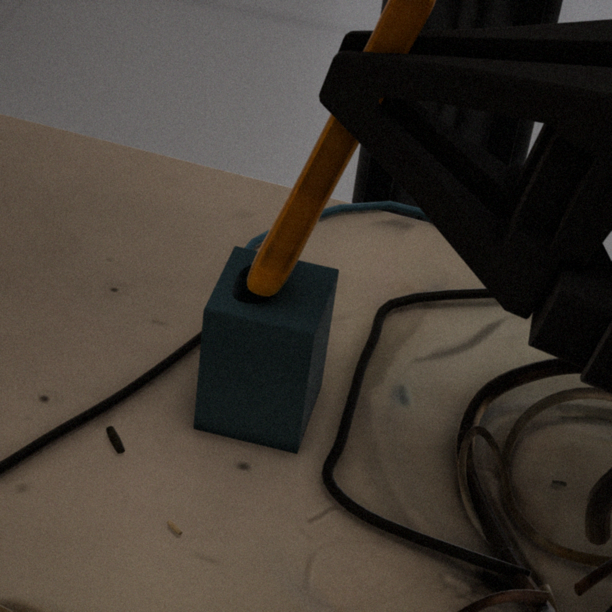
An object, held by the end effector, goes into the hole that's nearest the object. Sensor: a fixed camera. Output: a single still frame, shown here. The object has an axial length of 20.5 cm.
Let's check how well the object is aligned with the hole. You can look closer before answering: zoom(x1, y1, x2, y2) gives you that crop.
zoom(140, 100, 420, 380)
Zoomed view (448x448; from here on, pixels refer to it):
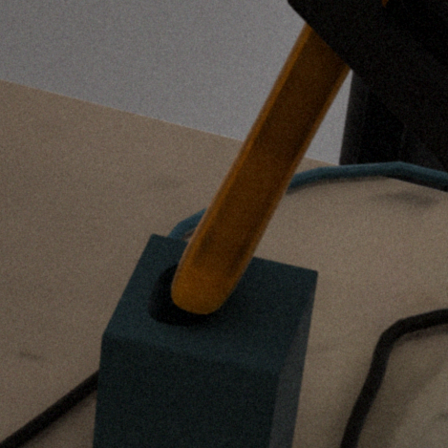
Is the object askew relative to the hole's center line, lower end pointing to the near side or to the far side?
Near side
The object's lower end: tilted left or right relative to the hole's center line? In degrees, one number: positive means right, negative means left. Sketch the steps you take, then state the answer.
Lower end at [192, 298]
50 mm back along its center line: [310, 80]
If it were straight, that would be at [219, 62]
The difference has a component of 91.9 px right
At about 5.9 px/mm, that's 91.9 / 5.9 = 15.6 mm
Its tail end leans asin(15.6 / 50) = 18° that way, so its lower end points left
Answer: -18
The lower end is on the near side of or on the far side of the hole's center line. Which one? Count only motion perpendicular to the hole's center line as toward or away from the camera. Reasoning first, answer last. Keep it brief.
Lower end at [192, 298], hole at [186, 294]
Gap along the axis ≈ 1.3 mm
Pushed straight in, it lands at [192, 304]
Its miss has a component of 9.5 px to the near side
Scale that way ≈ 3.28 px/mm
Offset = 9.5 / 3.28 = 2.9 mm
Answer: Near side
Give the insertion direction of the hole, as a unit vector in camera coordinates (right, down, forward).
[-0.11, 0.79, 0.60]
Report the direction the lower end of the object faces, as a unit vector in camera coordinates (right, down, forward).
[-0.41, 0.74, 0.54]
